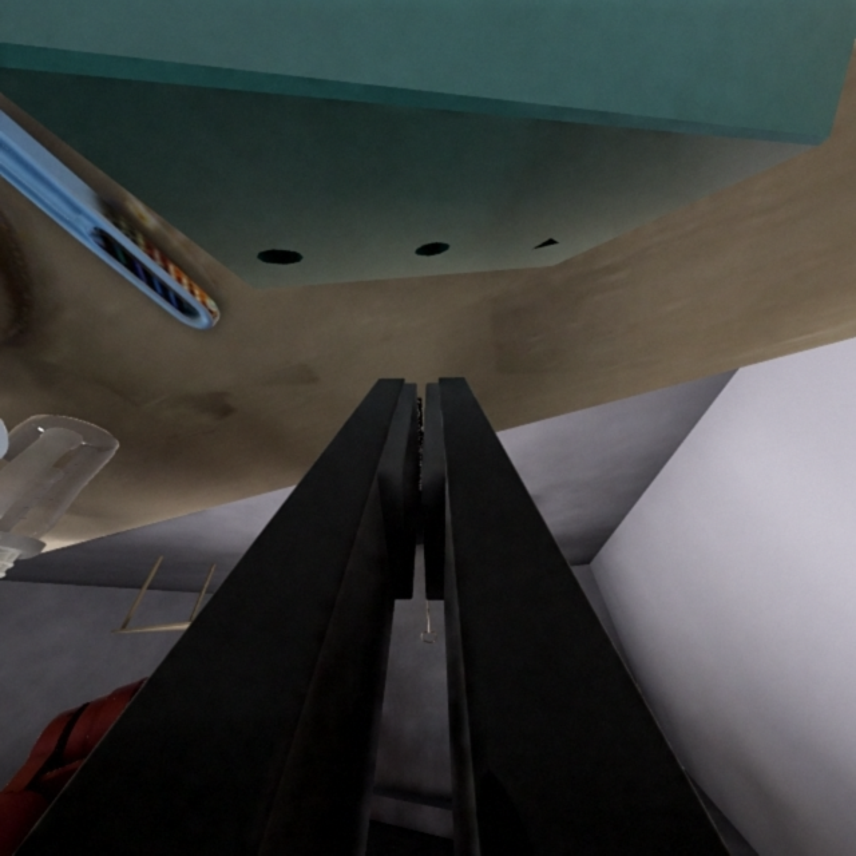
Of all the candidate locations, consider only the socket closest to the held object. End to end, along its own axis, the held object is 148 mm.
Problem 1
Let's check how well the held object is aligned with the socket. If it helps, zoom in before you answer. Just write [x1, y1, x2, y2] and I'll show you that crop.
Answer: [220, 110, 570, 460]
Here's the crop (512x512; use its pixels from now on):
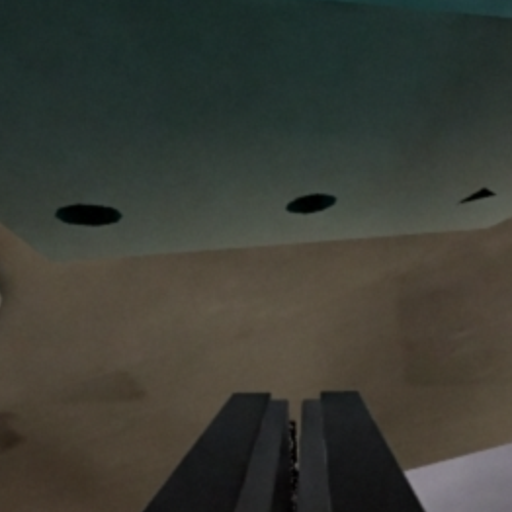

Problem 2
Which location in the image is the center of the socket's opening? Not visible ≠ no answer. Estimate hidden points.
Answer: x=311, y=204

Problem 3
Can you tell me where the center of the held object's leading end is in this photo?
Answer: x=292, y=420

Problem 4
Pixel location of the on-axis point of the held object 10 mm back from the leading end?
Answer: x=294, y=470

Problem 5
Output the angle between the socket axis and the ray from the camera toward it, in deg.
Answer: 72.9

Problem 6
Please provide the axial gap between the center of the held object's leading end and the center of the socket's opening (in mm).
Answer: 30.3

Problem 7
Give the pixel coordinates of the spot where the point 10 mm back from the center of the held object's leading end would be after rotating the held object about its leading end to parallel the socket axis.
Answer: x=301, y=476

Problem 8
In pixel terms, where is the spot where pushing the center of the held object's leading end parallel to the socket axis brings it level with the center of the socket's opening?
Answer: x=260, y=212

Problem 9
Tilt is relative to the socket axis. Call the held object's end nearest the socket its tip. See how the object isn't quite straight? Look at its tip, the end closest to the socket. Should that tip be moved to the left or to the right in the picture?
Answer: Left

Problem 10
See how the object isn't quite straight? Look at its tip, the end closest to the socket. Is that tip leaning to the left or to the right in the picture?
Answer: Right

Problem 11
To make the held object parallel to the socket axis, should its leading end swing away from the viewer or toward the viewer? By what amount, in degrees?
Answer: 14.0° away

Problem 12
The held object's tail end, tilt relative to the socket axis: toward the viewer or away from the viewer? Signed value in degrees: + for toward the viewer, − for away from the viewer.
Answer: -14.0
